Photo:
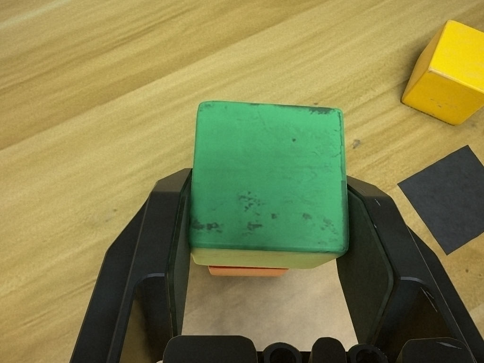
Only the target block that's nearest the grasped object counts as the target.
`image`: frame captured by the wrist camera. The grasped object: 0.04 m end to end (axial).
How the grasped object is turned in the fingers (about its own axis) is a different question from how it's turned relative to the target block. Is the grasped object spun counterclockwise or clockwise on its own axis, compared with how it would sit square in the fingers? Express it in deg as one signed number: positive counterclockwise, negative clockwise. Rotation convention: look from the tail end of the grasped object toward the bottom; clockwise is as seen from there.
-1.4

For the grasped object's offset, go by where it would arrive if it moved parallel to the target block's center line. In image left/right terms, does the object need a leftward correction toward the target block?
No

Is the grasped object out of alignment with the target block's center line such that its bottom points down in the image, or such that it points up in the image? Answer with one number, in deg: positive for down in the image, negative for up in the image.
-0.2

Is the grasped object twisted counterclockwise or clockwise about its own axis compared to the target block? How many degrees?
Clockwise, 1.2 degrees

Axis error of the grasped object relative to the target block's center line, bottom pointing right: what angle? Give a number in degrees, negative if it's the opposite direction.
-1.2

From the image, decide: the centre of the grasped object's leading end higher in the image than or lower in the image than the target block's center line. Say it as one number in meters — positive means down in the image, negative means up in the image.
+0.006
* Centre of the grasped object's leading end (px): [255, 209]
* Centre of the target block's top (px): [250, 227]
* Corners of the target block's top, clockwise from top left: [210, 187], [290, 188], [292, 269], [207, 268]
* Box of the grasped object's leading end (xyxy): [194, 152, 314, 270]
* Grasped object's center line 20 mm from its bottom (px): [262, 193]
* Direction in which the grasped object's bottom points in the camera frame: [-0.06, 0.30, 0.95]
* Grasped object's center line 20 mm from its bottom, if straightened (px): [260, 193]
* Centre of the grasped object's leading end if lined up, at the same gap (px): [260, 193]
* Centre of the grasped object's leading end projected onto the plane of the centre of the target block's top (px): [246, 238]
